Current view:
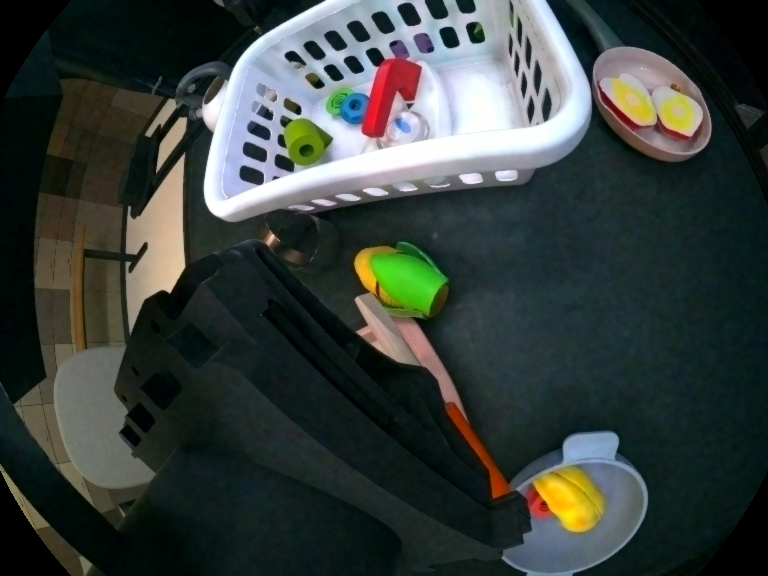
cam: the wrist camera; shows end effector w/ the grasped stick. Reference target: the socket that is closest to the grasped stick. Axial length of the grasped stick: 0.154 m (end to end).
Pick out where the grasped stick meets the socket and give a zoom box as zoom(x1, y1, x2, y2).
zoom(190, 100, 500, 410)
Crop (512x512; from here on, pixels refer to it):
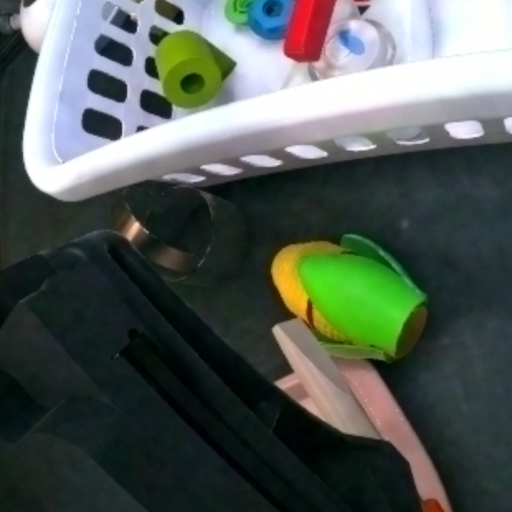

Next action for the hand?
Swing the grasped stick's rear end 10° left and 18° to the near side, pivoting on its leading end. Move the grasped stick 0.20 cm to the near side. Then slide it straight in.

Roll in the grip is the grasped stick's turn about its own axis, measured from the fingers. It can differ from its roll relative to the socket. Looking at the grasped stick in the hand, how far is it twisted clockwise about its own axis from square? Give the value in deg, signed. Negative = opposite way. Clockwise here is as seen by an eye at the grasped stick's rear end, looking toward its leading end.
-13

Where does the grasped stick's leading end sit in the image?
(285, 322)

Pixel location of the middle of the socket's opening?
(192, 83)

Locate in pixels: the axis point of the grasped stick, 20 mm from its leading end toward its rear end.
(318, 373)

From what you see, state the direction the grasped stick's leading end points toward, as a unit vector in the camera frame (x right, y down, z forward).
[-0.54, -0.83, 0.18]

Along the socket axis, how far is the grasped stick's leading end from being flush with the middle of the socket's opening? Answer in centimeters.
15.65 cm

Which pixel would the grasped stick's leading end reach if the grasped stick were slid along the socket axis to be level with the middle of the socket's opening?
(194, 86)
